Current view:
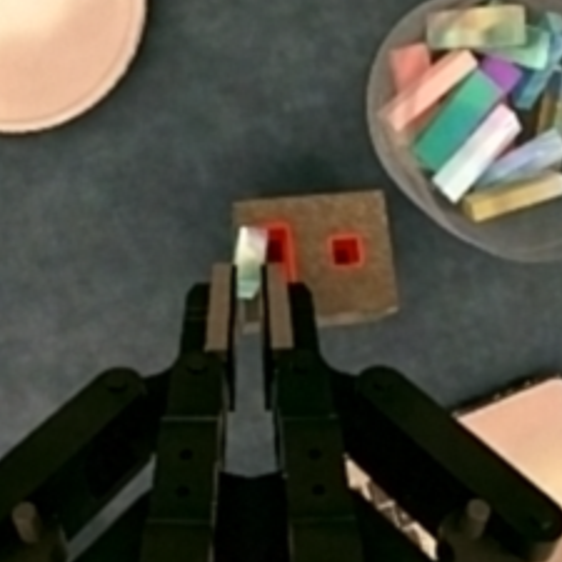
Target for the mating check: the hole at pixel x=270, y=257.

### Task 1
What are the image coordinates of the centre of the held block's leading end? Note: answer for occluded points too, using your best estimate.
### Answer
[243, 275]
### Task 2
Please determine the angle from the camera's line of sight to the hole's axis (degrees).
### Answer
11.5°
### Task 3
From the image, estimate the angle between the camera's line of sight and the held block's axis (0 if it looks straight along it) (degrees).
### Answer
8.7°
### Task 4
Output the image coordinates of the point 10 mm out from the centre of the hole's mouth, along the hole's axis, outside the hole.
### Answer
[272, 252]
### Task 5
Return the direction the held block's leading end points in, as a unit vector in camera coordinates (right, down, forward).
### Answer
[-0.09, 0.13, 0.99]
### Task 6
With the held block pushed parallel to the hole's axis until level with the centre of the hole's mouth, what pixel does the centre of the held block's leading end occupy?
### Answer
[243, 276]
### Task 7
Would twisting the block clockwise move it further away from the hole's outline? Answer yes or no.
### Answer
Yes
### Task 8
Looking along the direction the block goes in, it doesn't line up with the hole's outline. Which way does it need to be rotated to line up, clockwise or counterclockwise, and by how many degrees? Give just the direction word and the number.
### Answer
counterclockwise 12.2
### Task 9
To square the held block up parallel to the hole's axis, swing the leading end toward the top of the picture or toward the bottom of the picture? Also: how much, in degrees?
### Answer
Down, 1.1°
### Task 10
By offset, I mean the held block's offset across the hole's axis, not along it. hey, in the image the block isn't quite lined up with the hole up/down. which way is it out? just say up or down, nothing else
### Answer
down
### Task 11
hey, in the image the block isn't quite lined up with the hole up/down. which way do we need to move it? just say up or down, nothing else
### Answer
up
